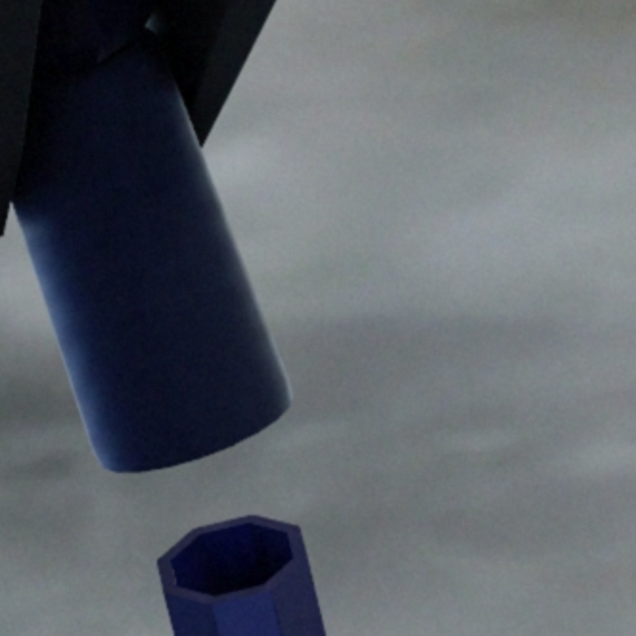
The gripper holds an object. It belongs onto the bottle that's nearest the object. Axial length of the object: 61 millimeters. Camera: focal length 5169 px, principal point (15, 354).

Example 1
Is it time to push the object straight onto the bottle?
No. Swing the object's top 4.6° right and 13.7° closer to the camera, pivoting on its lower end. Then guide it straight on.
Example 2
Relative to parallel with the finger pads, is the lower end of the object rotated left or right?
Right
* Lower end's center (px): (195, 428)
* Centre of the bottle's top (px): (231, 558)
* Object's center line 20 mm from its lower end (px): (130, 245)
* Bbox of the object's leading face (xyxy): [98, 385, 293, 473]
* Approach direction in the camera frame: [0.23, 0.84, 0.49]
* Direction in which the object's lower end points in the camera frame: [0.33, 0.91, 0.26]
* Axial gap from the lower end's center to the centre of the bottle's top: 1.54 cm
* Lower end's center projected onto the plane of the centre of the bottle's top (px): (228, 556)
